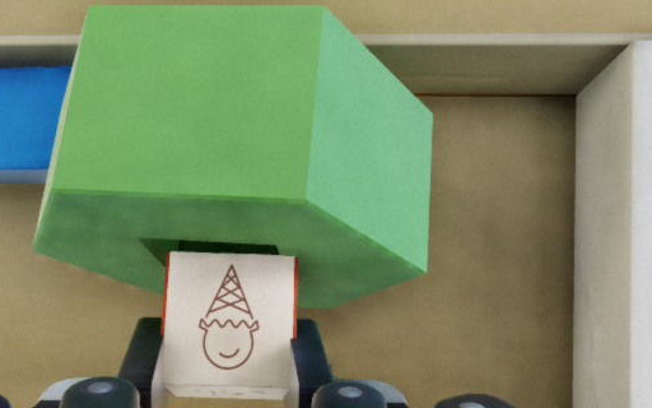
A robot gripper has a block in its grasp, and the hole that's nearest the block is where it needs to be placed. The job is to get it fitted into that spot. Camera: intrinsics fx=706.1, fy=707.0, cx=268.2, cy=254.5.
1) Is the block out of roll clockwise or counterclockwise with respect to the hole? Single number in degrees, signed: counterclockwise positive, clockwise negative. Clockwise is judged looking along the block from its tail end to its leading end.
-9
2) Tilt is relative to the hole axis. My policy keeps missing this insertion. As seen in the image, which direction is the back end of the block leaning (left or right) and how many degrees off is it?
Right, 4 degrees
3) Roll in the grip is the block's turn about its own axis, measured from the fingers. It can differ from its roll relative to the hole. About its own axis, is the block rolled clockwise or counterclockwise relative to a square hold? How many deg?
Counterclockwise, 2 deg
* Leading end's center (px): [234, 270]
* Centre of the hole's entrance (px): [220, 262]
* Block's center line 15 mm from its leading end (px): [231, 335]
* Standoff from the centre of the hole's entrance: 1.4 mm
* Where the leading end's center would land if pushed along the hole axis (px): [235, 264]
